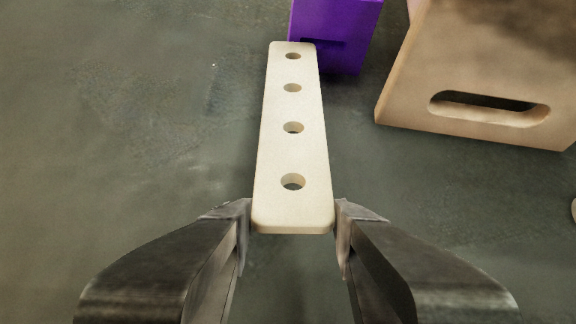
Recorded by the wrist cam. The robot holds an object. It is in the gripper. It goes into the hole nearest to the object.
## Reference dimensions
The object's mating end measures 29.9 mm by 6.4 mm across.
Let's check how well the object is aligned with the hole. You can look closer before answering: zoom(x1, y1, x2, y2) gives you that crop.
zoom(190, 10, 370, 190)
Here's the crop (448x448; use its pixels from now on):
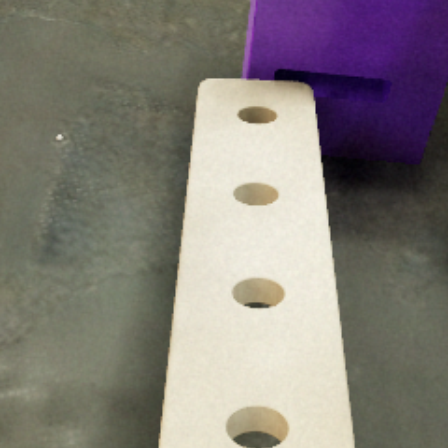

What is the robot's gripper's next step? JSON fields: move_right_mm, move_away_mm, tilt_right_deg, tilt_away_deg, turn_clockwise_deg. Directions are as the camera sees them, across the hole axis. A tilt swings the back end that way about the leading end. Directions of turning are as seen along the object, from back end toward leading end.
{"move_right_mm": 20.4, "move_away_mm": 0.4, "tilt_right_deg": -2, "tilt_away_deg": 14, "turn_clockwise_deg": 4}
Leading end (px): [254, 89]
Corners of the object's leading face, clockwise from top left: [204, 76], [305, 79], [303, 102], [204, 99]
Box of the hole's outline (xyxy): [271, 68, 392, 103]
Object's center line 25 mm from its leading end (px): [254, 133]
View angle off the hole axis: 38°
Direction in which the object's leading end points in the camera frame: [0.01, -0.66, 0.75]
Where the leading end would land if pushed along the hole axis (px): [254, 86]
